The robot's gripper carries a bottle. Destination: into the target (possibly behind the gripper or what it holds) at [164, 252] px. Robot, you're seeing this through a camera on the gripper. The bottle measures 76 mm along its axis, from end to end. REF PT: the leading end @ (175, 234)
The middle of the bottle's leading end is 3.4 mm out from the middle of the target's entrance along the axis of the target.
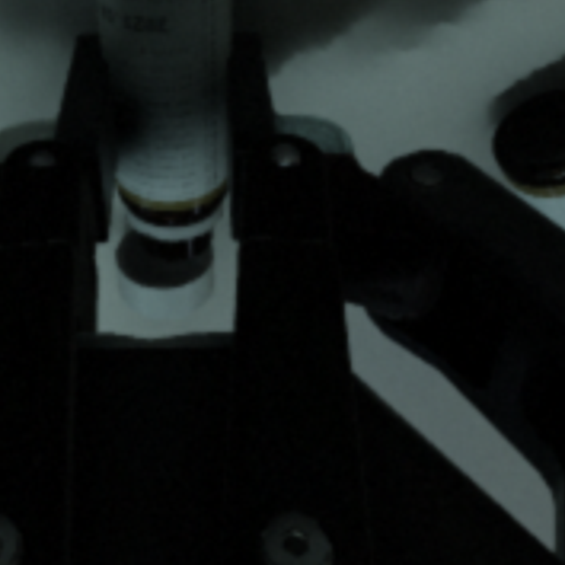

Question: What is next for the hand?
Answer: Shift the bottle 2.6 mm to the left and 1.9 mm toward the viewer. Then guide it straight in.
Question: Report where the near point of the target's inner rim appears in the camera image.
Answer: (165, 283)
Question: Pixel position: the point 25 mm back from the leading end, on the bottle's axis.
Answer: (171, 143)
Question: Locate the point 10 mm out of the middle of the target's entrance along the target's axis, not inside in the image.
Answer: (162, 217)
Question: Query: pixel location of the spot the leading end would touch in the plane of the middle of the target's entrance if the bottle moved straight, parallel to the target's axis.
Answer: (176, 245)
